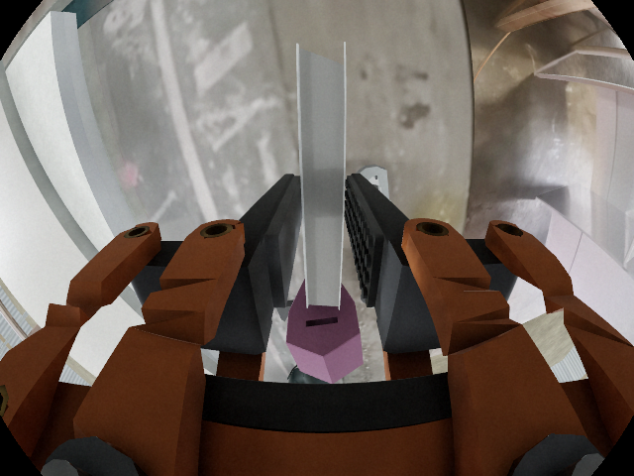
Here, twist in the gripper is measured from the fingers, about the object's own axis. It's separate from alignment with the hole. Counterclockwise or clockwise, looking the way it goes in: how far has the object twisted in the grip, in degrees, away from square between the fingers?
clockwise, 5.2 degrees

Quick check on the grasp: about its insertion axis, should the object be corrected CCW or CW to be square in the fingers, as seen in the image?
CCW

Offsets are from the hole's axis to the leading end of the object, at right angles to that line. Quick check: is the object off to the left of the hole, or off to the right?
It's off to the right.

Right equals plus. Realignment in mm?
-3.4 mm

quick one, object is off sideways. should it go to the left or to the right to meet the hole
to the left

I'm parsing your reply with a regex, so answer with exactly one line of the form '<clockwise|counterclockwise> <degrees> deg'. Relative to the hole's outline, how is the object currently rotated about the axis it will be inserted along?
clockwise 6.7 deg

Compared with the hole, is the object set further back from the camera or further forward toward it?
Further forward

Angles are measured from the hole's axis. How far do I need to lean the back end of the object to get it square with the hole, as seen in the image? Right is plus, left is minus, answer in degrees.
-10.1°

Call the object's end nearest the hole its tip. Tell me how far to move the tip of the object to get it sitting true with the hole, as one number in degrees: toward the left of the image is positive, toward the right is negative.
-10.1°

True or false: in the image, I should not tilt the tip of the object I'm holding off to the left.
True
